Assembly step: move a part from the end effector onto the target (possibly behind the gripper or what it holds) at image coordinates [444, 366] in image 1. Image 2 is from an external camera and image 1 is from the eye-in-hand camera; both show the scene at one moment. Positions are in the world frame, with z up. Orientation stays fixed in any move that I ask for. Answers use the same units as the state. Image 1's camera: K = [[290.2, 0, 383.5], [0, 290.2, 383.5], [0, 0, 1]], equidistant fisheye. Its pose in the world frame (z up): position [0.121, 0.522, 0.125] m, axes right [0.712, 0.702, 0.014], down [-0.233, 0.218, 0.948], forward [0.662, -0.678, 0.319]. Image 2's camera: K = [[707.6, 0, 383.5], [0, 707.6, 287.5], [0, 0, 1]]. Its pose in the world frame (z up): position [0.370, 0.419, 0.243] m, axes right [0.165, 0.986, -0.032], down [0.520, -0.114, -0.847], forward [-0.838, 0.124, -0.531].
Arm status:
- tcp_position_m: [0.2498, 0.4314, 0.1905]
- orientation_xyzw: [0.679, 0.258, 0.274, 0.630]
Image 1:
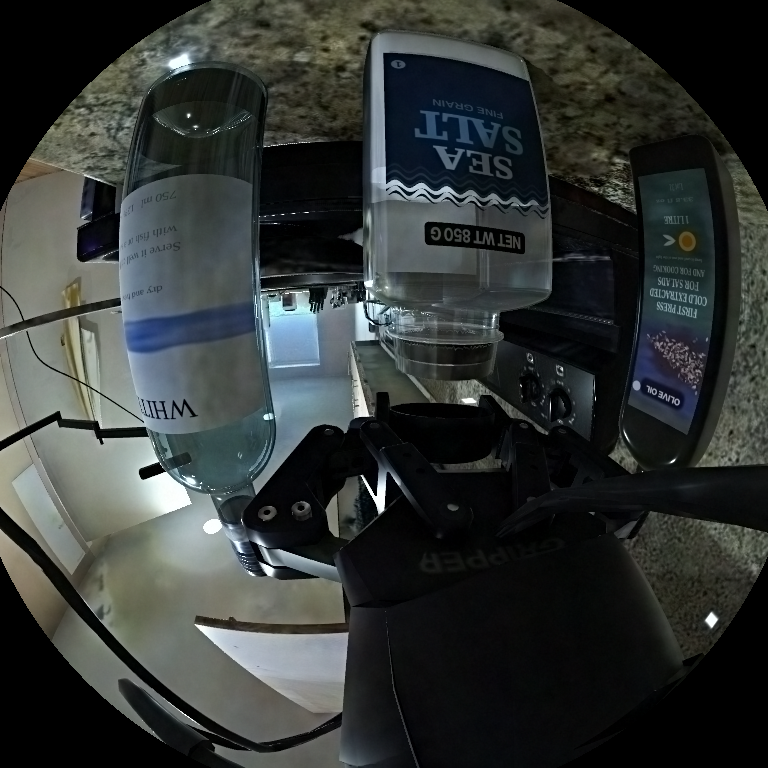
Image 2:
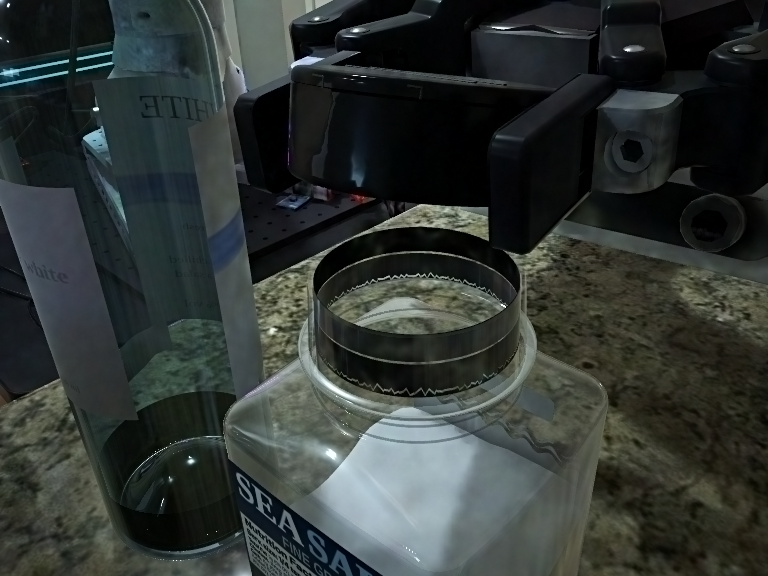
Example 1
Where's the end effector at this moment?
[0.2498, 0.4314, 0.1905]

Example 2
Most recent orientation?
[0.679, 0.258, 0.274, 0.630]
